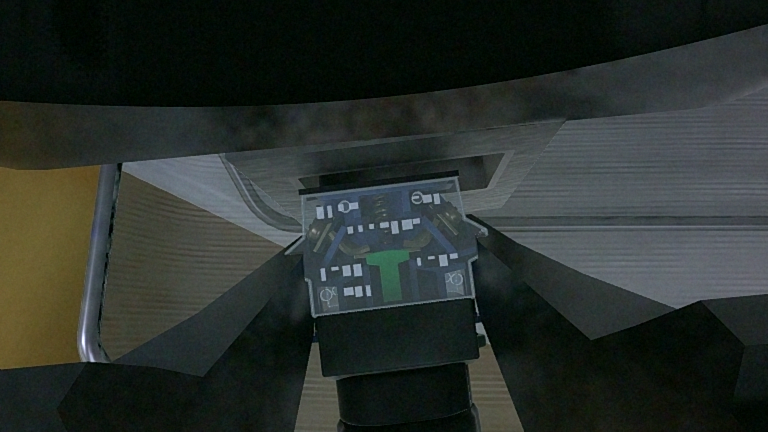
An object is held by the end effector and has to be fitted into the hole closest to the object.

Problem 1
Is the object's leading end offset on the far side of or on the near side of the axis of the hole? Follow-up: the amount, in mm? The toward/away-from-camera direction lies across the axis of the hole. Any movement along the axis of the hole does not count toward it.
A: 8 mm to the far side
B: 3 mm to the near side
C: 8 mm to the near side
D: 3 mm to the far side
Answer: C
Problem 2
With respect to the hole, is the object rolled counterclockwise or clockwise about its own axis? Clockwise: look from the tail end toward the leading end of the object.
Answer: clockwise
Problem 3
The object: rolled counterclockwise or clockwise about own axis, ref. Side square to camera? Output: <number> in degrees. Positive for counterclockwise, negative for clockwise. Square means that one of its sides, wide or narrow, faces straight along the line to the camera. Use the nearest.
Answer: 0
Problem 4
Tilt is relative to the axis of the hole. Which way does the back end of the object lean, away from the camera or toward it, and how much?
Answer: Away from the camera, 6 degrees.
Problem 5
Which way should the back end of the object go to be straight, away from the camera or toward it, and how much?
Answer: Toward the camera, 6 degrees.
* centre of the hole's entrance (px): (402, 183)
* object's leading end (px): (379, 189)
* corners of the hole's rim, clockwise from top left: (297, 178), (505, 152), (486, 188), (322, 208)
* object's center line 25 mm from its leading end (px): (393, 303)
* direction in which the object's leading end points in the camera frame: [-0.12, -0.99, 0.09]
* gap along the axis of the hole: 3 mm
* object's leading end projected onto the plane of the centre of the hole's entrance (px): (378, 177)
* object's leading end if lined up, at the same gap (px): (403, 195)
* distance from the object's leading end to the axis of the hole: 10 mm
